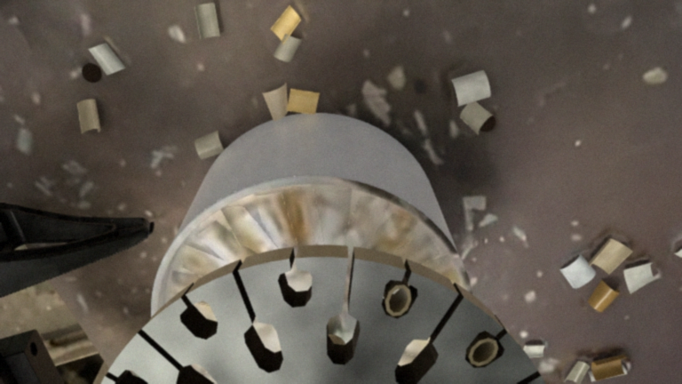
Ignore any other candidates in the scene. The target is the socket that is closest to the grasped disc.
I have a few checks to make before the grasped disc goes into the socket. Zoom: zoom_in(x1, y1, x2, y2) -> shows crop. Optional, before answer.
zoom_in(200, 214, 370, 384)
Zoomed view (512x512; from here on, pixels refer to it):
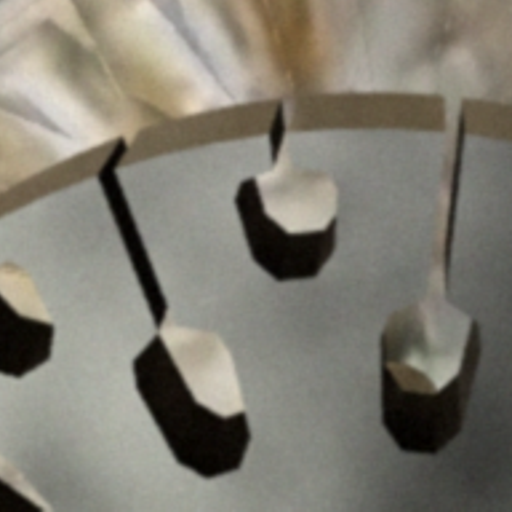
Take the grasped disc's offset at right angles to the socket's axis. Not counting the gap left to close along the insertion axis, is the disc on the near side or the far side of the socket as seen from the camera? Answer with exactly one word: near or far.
far
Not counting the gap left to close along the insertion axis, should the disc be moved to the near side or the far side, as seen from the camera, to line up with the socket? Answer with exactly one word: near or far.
near
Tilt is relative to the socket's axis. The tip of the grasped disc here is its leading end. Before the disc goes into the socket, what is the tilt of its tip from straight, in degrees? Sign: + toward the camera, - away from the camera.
-15°
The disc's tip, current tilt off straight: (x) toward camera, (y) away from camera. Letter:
y
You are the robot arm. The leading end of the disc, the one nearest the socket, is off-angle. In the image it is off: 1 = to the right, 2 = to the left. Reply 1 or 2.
1
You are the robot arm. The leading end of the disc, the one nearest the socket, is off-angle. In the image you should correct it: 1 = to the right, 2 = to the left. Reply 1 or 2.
2
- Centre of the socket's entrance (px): (341,328)
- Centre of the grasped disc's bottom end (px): (393,408)
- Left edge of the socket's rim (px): (249,327)
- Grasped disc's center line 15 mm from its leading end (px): (390,458)
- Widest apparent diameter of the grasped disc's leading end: 98 px
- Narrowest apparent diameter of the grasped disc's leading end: 93 px
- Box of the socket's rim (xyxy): [250, 250, 432, 402]
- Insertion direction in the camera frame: [-0.02, -0.40, 0.92]
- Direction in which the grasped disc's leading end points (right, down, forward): [0.00, -0.15, 0.99]
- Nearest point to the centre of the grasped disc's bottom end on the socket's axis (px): (339,374)
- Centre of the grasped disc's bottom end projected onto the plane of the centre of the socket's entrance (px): (393,361)
